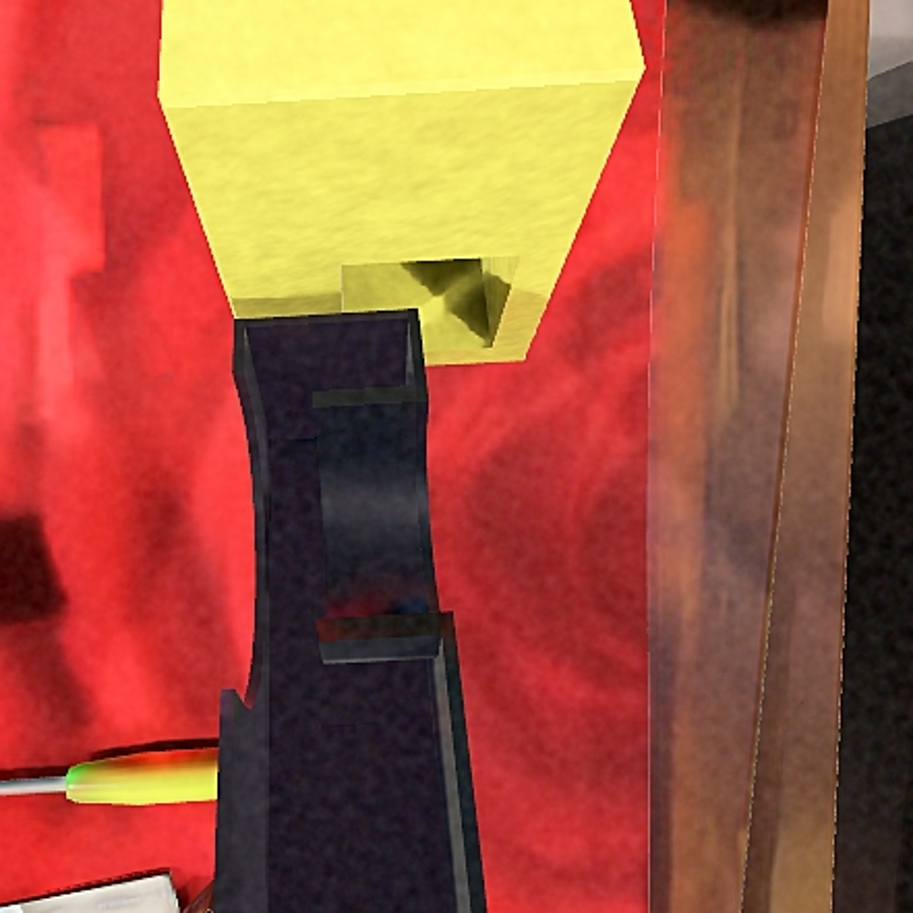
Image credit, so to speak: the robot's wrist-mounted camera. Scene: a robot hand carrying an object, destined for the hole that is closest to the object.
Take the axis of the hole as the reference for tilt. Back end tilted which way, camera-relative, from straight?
Toward the camera.
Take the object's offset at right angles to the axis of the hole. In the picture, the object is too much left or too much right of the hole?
Too much left
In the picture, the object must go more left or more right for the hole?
More right
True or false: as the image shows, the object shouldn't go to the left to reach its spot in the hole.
True
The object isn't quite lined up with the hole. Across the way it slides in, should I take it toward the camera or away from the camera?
away
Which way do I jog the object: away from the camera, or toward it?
away
